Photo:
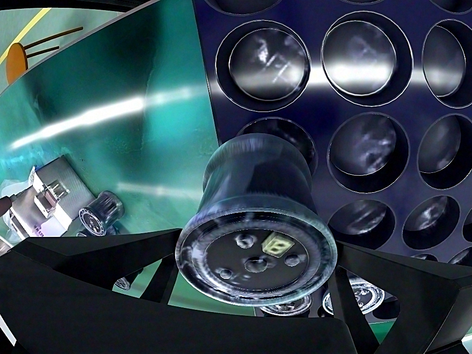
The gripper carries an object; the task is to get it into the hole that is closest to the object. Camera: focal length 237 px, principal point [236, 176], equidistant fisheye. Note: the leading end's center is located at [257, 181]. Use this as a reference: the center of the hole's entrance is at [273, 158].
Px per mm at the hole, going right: 1.2
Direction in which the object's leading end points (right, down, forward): [0.08, -0.52, 0.85]
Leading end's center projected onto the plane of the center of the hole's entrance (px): [268, 153]
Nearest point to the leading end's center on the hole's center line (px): [263, 187]
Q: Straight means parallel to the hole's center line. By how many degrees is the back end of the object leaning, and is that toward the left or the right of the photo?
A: 11°, toward the right.
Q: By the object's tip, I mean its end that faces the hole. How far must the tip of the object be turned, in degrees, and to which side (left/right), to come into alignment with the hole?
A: 11 degrees, right
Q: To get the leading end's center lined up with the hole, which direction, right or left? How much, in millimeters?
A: 5.6 mm right
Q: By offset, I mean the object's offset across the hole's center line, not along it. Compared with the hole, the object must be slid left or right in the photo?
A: Right
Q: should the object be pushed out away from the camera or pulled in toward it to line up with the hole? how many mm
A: pushed out away from the camera, 2.6 mm
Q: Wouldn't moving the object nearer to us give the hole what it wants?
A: No
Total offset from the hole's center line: 6.2 mm
